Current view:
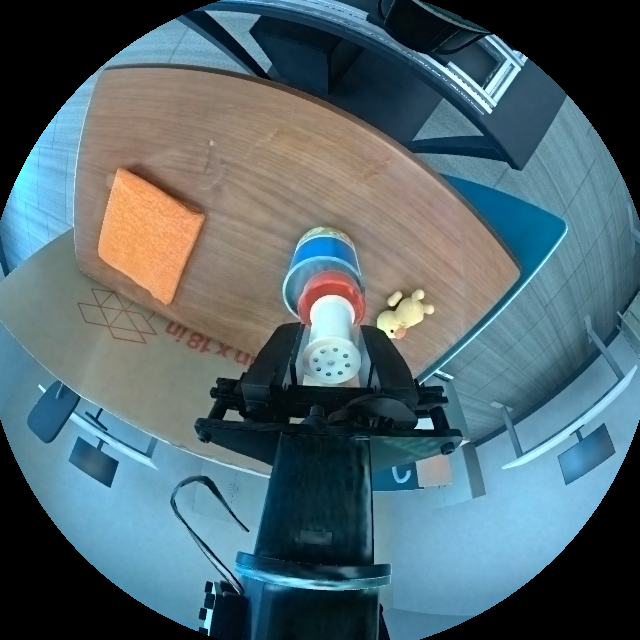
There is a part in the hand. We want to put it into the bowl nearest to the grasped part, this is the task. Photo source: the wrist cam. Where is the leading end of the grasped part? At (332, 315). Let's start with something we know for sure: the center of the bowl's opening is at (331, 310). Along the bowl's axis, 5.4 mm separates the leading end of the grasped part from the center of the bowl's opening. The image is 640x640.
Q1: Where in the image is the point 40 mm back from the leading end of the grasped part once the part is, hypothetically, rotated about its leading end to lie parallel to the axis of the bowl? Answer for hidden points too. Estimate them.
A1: (332, 362)
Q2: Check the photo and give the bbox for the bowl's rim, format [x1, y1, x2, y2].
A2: [300, 283, 362, 333]
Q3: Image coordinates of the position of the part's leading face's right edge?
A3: (354, 315)
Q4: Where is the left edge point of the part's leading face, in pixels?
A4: (310, 315)
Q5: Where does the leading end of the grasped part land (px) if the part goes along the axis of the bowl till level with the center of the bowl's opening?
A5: (332, 310)
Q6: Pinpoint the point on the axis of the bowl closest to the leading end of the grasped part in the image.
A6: (331, 315)
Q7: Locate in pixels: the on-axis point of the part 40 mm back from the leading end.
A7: (331, 351)
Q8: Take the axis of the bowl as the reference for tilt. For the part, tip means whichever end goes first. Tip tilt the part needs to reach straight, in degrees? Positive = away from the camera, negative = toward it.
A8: -10.9°
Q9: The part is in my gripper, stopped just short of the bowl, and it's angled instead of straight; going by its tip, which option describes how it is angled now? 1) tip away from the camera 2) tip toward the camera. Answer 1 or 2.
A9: 1
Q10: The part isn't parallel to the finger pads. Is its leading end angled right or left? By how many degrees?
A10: Left, 1.4 degrees
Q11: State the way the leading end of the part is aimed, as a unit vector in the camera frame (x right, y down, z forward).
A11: [0.05, -0.48, 0.87]
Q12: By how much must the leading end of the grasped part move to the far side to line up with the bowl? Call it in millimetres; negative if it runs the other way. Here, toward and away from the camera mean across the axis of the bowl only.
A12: 0.4
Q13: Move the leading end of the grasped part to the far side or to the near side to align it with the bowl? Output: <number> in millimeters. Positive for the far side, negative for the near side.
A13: 0.4
